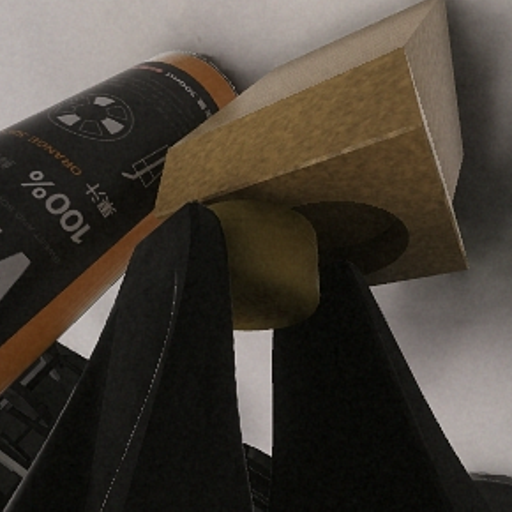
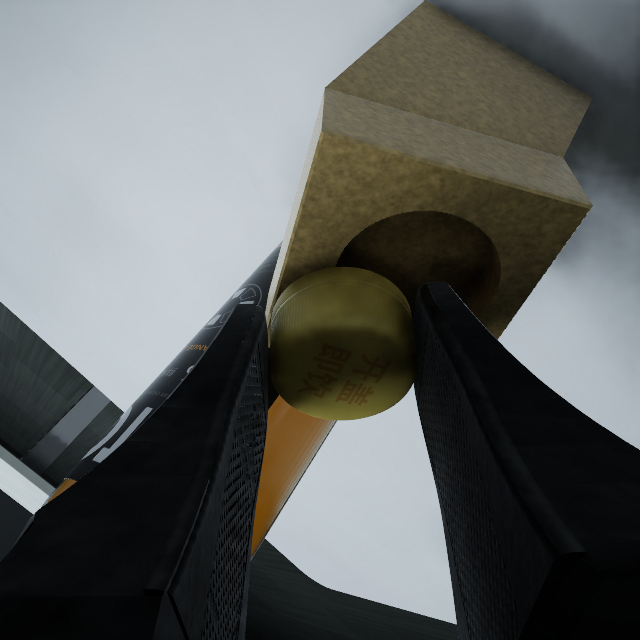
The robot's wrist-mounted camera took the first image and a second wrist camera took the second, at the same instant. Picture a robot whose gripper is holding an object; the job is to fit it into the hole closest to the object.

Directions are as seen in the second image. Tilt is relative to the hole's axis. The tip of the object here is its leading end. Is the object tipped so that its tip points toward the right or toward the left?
Its tip points toward the left.

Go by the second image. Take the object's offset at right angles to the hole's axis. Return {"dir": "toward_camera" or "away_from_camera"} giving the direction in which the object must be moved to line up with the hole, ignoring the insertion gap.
{"dir": "toward_camera"}

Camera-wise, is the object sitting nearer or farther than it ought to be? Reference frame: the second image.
farther

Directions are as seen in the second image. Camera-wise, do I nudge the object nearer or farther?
nearer

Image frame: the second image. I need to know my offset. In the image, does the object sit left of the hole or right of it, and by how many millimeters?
Left of it, 16.6 mm
